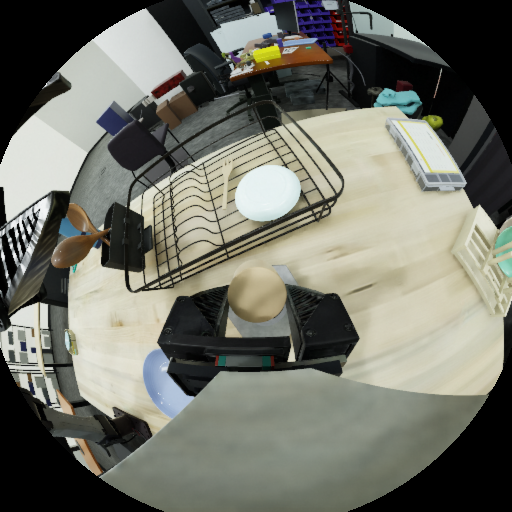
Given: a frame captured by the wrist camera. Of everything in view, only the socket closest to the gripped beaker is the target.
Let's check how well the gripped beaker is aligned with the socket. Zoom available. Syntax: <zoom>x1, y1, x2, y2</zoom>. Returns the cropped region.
<zoom>190, 190, 350, 350</zoom>
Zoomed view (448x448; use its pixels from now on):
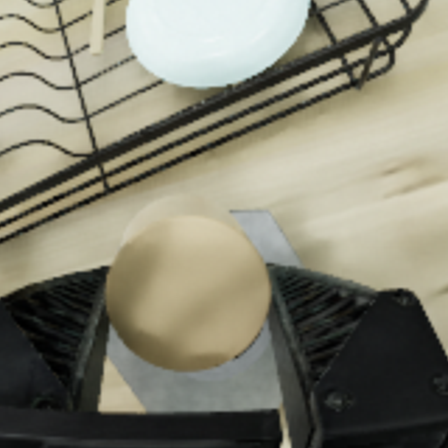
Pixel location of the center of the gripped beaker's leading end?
(184, 257)
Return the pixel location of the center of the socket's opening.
(211, 321)
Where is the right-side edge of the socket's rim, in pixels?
(274, 319)
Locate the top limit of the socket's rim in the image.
(211, 258)
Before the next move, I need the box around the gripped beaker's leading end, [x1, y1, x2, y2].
[120, 194, 247, 317]
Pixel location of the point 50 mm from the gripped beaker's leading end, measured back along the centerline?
(187, 292)
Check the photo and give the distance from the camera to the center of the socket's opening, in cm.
25.6 cm
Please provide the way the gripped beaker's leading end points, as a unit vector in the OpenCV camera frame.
[-0.03, -0.11, 0.99]
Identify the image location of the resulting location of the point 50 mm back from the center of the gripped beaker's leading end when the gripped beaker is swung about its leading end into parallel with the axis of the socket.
(186, 272)
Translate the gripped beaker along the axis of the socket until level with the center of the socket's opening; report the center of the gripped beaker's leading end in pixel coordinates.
(183, 254)
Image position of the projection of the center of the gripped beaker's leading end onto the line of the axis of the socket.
(213, 327)
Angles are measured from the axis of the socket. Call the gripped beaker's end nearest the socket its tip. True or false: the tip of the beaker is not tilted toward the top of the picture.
False
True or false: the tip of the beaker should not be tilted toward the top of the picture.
True
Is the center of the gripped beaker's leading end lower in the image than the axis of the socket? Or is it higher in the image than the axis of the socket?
Higher
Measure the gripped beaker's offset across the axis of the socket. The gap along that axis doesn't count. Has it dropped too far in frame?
No
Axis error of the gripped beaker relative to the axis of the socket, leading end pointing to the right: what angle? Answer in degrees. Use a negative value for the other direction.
-1
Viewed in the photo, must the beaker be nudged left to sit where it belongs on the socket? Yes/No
No
